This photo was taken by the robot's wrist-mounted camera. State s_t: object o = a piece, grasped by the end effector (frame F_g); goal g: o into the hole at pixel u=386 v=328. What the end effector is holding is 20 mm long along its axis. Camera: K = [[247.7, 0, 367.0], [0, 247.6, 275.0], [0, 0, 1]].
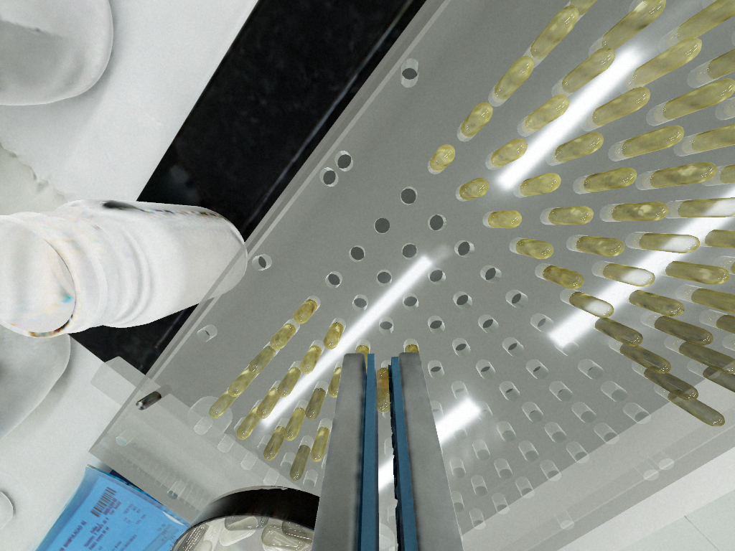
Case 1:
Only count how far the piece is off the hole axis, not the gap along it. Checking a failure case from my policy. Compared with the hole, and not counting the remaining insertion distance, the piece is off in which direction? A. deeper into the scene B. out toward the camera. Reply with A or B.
A
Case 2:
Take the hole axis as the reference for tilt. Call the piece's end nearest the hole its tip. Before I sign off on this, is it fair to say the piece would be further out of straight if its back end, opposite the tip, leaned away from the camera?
No
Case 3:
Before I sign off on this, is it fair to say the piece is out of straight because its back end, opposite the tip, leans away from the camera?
No
